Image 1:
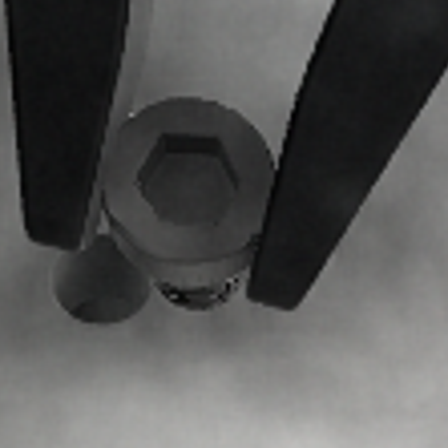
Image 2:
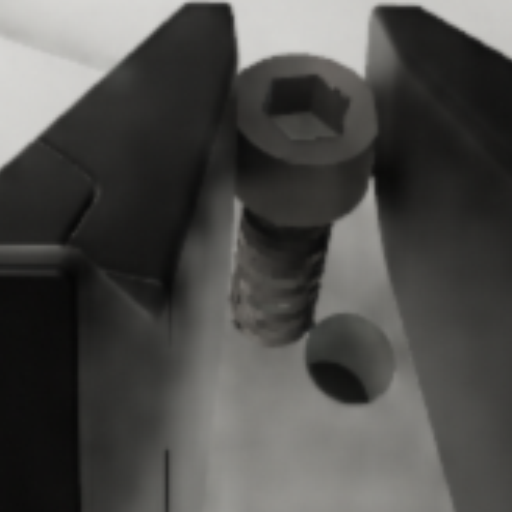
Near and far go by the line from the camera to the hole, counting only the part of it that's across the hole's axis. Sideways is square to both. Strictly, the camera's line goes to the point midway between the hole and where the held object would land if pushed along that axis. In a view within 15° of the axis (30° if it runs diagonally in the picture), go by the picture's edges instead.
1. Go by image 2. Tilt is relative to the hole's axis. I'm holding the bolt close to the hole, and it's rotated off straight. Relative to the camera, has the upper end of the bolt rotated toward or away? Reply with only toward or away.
away

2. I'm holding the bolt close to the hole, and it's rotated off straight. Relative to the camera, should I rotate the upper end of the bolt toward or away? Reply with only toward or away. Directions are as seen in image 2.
toward

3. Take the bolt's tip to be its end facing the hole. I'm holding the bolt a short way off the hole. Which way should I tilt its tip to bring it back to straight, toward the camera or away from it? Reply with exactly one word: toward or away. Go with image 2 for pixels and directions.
away

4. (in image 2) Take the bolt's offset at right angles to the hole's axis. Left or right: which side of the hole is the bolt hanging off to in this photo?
left

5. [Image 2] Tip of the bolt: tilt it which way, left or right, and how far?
6° to the left

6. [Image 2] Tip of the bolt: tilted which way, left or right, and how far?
6° to the right

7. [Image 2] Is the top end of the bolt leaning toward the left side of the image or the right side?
Left side
